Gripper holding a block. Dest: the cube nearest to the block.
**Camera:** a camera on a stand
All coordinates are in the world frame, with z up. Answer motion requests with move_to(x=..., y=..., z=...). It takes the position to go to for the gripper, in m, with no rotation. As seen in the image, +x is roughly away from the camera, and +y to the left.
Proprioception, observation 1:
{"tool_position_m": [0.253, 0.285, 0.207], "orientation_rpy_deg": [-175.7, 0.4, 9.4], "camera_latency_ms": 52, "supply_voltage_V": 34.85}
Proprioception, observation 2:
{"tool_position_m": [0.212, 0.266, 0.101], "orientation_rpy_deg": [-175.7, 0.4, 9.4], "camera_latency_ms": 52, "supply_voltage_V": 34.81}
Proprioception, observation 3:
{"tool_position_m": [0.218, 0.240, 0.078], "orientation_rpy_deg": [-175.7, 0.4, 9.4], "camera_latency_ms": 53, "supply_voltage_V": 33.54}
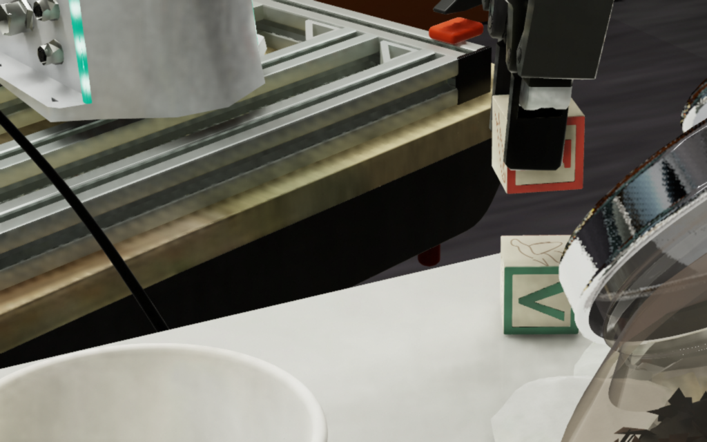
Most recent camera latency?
53 ms

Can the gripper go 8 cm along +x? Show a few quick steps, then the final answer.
Now at [0.218, 0.240, 0.078]
Move by [0.080, 0.000, 0.000]
x: 0.218 + 0.080 = 0.298
y: 0.240 + 0.000 = 0.240
z: 0.078 + 0.000 = 0.078
So: move_to(x=0.298, y=0.240, z=0.078)

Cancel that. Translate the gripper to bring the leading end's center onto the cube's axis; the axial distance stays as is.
move_to(x=0.219, y=0.238, z=0.078)

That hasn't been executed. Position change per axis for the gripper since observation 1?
[-0.035, -0.045, -0.129]
